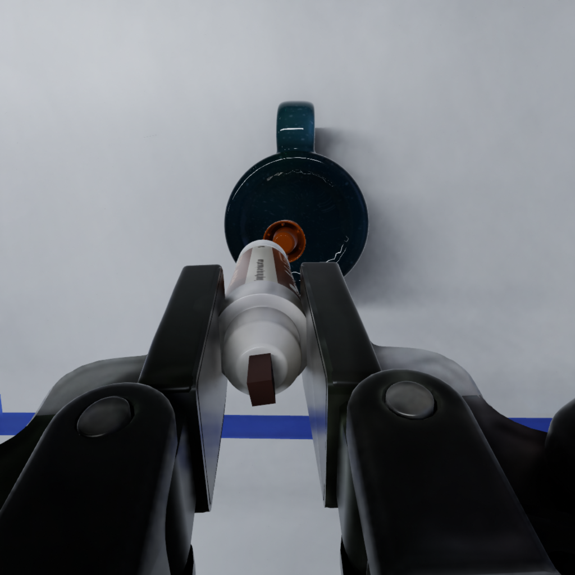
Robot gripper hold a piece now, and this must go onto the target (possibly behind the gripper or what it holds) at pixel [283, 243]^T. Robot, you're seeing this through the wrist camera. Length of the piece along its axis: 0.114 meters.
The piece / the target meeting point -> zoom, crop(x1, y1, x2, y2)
crop(210, 220, 320, 330)
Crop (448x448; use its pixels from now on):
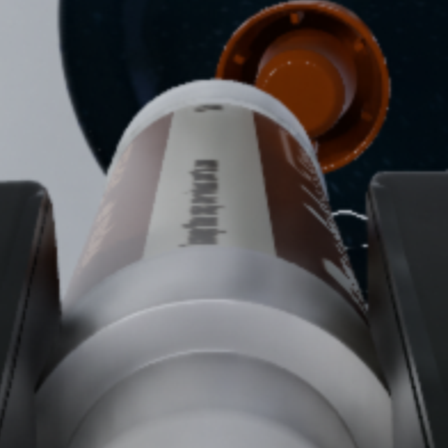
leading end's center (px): (215, 182)
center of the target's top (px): (299, 96)
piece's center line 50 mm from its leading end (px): (214, 295)
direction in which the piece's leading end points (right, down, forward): [-0.05, -0.19, 0.98]
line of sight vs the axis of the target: 7.6°

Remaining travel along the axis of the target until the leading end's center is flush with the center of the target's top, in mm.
Hard to tell from nearly end-on: roughly 14 to 35 mm. A side view would settle it.
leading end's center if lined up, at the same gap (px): (282, 133)
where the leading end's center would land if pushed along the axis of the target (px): (241, 138)

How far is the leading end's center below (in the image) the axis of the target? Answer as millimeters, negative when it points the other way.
4.3

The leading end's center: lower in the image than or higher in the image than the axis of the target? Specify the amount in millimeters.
lower, 4.3 mm

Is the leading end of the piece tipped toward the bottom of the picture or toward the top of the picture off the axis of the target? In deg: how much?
down, 1.4°
